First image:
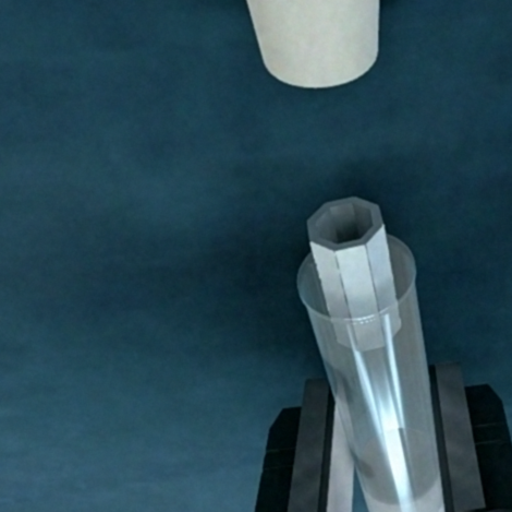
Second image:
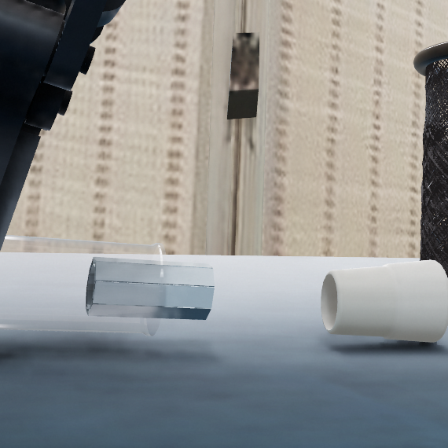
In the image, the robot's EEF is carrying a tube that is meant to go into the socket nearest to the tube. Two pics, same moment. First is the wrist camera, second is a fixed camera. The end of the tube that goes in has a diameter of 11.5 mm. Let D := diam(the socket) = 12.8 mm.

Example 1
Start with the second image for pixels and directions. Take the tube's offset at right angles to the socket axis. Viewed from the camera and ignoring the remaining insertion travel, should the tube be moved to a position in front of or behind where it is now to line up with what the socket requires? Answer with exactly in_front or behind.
behind
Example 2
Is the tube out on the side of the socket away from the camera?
No
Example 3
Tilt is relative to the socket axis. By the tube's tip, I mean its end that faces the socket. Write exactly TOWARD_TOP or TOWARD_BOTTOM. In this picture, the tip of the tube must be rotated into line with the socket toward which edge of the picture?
TOWARD_TOP
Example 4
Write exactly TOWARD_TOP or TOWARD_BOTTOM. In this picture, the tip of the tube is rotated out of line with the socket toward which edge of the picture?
TOWARD_BOTTOM
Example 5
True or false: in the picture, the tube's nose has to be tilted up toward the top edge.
True
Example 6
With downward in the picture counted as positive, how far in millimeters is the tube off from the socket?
-2.5 mm
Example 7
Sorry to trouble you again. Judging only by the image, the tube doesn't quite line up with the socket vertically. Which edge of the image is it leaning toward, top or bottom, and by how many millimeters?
Top, 2.5 mm
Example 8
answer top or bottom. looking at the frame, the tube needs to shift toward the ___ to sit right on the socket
bottom
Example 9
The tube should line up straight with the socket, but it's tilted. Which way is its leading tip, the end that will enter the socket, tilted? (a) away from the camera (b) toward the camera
a
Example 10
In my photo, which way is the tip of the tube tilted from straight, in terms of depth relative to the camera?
Away from the camera
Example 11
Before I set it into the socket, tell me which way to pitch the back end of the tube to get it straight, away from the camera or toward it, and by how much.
Away from the camera by 5°
